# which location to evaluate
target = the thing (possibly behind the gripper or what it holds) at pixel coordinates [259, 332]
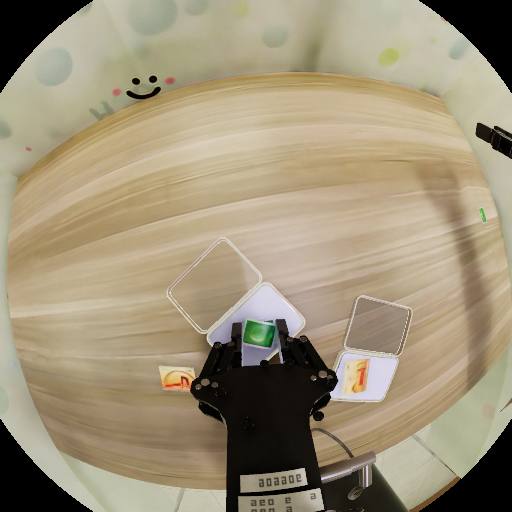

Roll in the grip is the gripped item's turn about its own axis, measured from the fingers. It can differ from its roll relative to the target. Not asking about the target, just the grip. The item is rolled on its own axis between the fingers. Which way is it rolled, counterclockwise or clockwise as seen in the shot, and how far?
Clockwise, 16°
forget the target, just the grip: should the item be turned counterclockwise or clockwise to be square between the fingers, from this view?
counterclockwise
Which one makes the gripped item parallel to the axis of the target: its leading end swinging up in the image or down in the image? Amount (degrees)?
Can't tell exactly from this view: probably between 29 degrees up and 3 degrees down. A closer look or another angle would help.
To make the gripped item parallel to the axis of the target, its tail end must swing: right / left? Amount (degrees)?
Can't tell exactly from this view: probably between 8 degrees left and 24 degrees right. A closer look or another angle would help.
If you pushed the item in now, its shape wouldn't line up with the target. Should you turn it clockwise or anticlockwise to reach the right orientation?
Turn it anticlockwise.
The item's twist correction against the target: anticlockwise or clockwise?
The twist correction is anticlockwise.
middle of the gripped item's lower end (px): (259, 334)
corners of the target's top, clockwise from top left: (241, 321), (274, 317), (277, 343), (244, 347)
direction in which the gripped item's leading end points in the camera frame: [-0.01, 0.16, 0.99]
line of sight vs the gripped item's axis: 12 degrees
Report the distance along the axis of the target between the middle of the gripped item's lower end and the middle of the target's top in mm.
Unclear when looking along the axis: roughly 0 to 9 mm. A side view would settle it.
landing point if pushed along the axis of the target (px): (259, 332)
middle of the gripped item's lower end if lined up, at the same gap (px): (259, 333)
